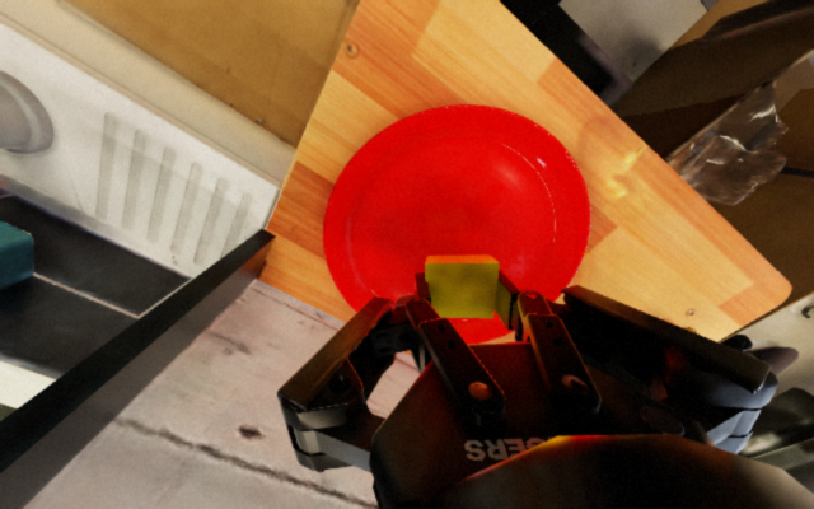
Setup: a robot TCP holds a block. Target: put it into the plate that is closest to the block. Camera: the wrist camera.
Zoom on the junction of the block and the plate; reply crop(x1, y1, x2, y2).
crop(260, 29, 740, 509)
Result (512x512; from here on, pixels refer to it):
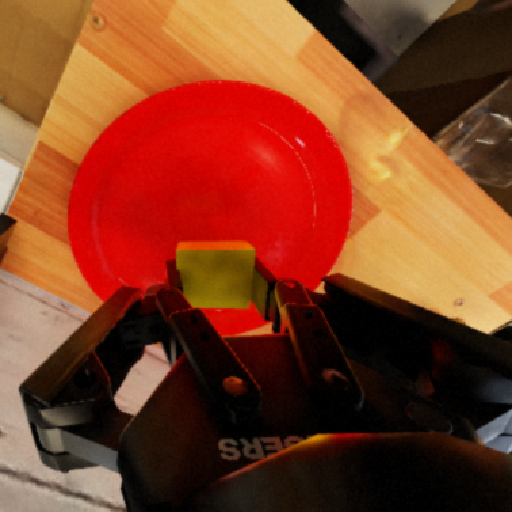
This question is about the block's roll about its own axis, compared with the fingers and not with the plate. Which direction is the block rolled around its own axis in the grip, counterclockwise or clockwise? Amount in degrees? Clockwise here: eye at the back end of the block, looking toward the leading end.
1 deg counterclockwise
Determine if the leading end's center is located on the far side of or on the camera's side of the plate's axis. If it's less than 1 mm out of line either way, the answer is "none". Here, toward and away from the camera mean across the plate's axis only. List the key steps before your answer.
Leading end at [211, 267], plate at [205, 240]
Gap along the axis ≈ 12.0 mm
Pushed straight in, it lands at [208, 257]
Its miss has a component of 18.1 px away from the camera
Scale that way ≈ 1.29 px/mm
Offset = 18.1 / 1.29 = 14.0 mm
=> far side
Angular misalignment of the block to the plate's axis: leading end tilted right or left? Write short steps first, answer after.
Leading end at [211, 267]
20 mm back along its center line: [213, 286]
If it were straight, that would be at [216, 286]
The difference has a component of 3.2 px left
At about 1.74 px/mm, that's 3.2 / 1.74 = 1.8 mm
Its back end leans asin(1.8 / 20) = 5° that way, so its leading end points right
=> right
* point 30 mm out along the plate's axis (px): [212, 264]
